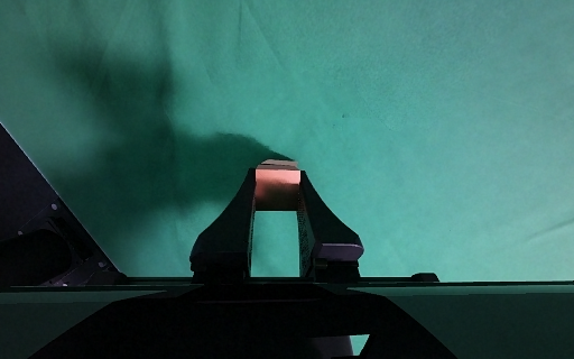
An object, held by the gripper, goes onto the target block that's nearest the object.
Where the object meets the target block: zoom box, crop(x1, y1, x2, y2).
crop(210, 130, 330, 250)
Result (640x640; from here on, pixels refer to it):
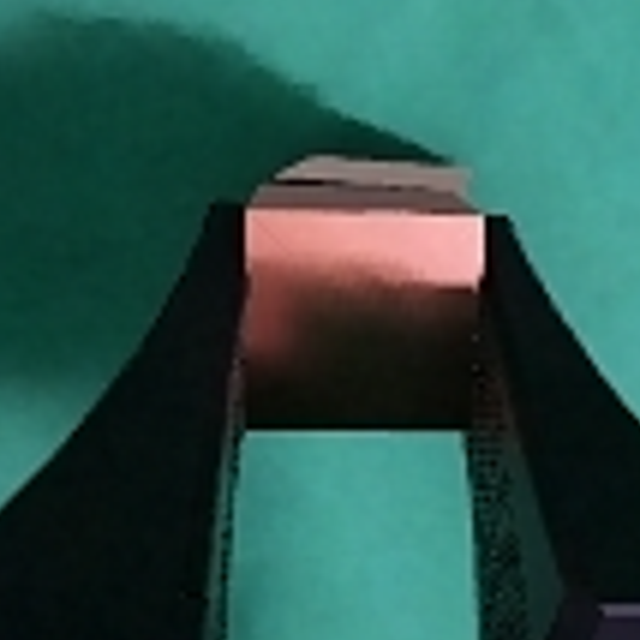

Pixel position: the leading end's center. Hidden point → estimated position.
[354, 278]

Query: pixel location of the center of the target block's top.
[358, 272]

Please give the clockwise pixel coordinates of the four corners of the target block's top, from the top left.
[269, 175], [457, 189], [445, 366], [265, 348]

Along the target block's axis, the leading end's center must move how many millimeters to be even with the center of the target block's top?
Unclear at this size: about 0 to 7 mm. A closer look would help.

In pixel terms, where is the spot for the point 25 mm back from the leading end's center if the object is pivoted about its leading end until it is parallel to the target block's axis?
[318, 321]

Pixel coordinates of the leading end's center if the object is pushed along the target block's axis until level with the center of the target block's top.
[359, 271]

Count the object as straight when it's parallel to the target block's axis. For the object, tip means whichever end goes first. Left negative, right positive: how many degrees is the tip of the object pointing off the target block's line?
-13°
